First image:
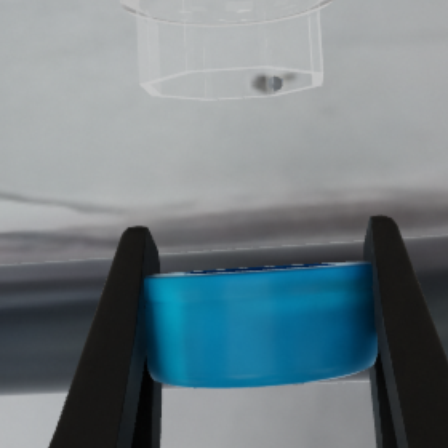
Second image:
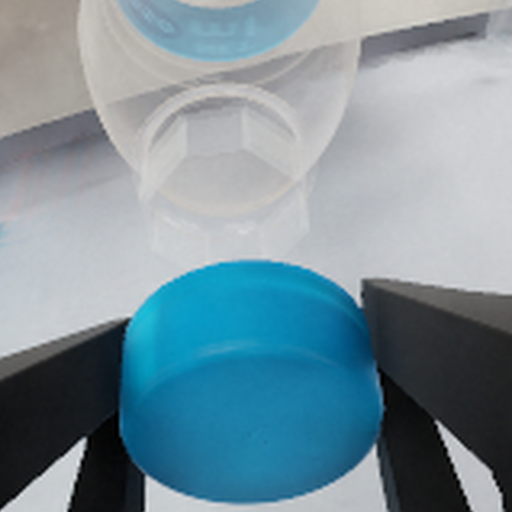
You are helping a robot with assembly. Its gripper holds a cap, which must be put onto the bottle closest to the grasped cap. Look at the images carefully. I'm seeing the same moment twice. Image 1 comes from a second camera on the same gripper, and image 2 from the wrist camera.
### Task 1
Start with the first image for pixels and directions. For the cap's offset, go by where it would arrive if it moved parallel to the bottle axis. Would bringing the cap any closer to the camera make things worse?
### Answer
No
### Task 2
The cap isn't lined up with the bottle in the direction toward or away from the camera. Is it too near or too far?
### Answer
Too far
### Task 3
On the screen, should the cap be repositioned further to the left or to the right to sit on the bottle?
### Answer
It should be repositioned further to the left.
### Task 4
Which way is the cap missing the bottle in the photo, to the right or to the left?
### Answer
It's missing it to the right.
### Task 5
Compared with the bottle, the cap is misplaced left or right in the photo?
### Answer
Right
